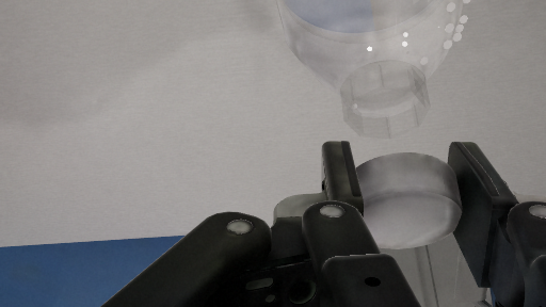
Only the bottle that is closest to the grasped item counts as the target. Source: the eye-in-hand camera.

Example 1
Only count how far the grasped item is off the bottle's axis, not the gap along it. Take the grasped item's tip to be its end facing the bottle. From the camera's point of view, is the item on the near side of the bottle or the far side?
The far side.
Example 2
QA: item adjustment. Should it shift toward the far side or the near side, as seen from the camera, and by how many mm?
Near side, 3 mm
